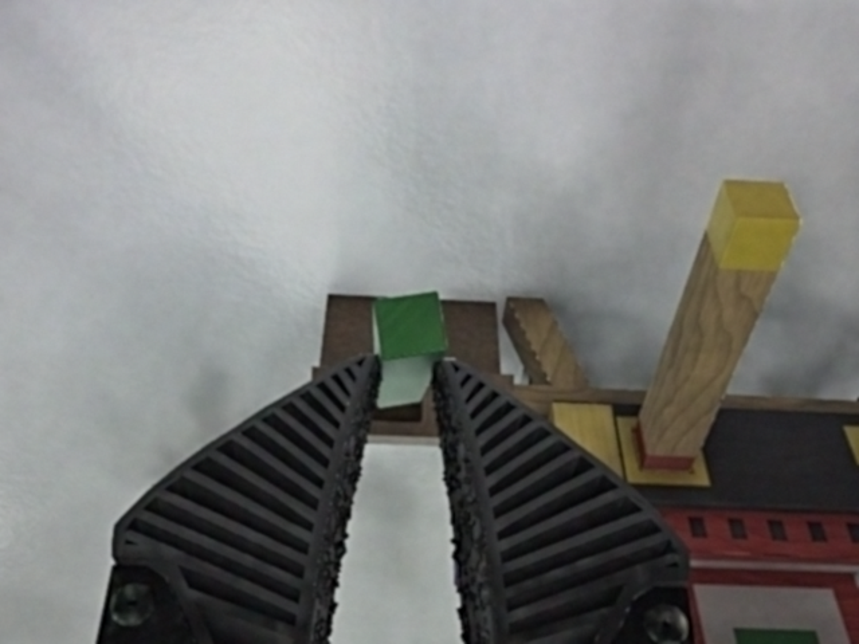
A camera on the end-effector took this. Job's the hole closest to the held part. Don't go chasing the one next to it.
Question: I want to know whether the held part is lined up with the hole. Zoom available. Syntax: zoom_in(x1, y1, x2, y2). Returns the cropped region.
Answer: zoom_in(320, 310, 460, 450)
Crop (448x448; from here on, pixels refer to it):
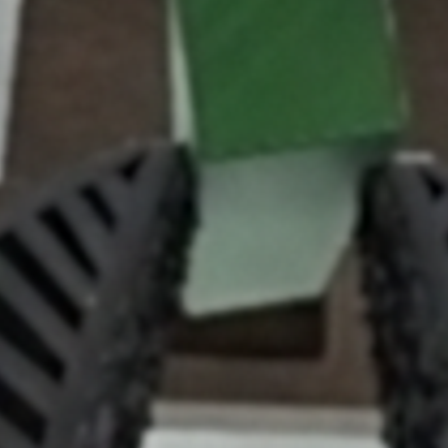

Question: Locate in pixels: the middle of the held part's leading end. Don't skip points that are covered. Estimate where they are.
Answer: (252, 284)

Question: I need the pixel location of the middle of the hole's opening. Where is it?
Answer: (245, 310)

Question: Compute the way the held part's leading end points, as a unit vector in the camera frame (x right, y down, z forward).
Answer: [-0.05, 0.22, 0.97]

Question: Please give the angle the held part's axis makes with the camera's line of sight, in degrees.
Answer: 8.3°

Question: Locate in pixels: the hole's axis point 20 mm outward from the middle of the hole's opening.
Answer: (250, 275)

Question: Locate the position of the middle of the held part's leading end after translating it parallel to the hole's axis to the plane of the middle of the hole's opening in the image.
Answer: (243, 337)

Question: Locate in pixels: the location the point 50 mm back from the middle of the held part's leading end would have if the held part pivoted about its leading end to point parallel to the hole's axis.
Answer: (273, 156)

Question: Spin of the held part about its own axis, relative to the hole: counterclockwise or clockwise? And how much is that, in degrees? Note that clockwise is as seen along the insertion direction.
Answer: counterclockwise, 11.1°

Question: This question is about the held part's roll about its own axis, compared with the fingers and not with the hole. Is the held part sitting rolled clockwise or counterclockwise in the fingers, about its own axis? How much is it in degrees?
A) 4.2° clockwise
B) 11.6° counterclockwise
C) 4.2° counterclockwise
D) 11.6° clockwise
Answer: B

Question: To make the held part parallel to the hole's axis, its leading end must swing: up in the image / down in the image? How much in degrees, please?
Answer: up, 0.2°

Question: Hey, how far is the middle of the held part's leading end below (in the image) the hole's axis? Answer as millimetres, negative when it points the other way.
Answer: 2

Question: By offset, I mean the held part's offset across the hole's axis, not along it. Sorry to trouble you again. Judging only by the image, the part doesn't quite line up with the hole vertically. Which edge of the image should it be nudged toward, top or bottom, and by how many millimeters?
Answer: Top, 2 mm
